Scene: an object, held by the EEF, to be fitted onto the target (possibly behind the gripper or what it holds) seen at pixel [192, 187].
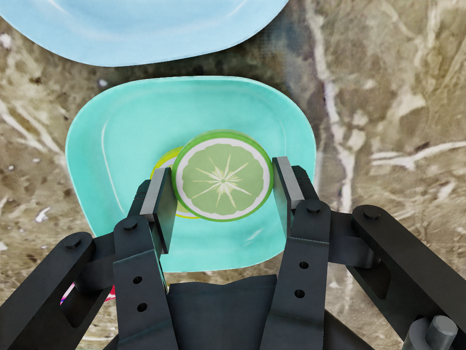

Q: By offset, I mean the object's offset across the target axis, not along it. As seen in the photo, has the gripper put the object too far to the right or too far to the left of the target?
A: It has put it too far to the right.
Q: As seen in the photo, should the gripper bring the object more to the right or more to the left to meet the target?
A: It should bring it more to the left.
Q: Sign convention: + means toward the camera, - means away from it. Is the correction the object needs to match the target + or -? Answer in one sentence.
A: The correction is -.
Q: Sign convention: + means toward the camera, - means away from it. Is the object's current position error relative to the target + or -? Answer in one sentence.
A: The error is +.
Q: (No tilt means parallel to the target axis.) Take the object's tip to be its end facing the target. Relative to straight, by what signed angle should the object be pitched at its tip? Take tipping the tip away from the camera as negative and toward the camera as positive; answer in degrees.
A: +5°
